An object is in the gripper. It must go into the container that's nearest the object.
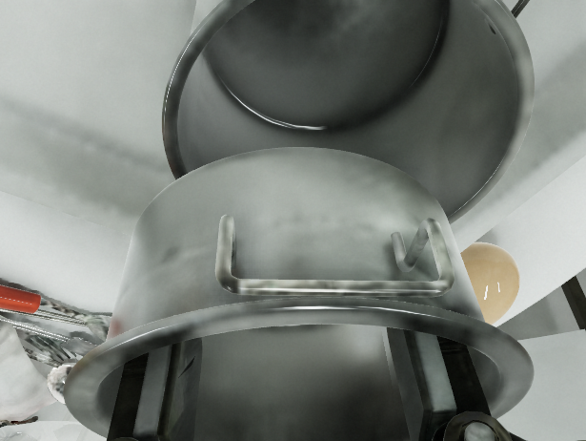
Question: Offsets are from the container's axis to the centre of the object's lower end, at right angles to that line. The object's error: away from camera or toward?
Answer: Away from the camera.

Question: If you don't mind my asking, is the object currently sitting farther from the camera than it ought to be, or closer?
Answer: farther

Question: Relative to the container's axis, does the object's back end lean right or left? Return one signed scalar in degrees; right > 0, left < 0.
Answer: -1.1

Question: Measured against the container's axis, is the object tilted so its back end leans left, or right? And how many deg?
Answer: 1.1 degrees left

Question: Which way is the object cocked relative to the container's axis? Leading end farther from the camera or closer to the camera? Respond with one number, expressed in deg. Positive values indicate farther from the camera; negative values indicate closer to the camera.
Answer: -6.3

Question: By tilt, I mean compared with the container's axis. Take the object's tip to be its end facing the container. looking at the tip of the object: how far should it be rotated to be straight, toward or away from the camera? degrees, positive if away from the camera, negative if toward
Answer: +6.3°

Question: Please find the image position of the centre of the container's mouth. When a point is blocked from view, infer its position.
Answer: (345, 145)

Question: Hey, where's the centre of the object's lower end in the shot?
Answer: (290, 250)

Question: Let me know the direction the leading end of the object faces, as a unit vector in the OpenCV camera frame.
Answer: [-0.03, -0.80, 0.60]

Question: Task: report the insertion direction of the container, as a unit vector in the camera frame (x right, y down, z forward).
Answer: [-0.04, -0.73, 0.68]

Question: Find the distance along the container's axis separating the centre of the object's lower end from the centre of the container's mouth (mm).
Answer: 14.7

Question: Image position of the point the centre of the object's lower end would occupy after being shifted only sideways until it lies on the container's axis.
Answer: (352, 182)

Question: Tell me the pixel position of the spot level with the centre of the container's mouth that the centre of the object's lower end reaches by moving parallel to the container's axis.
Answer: (287, 213)
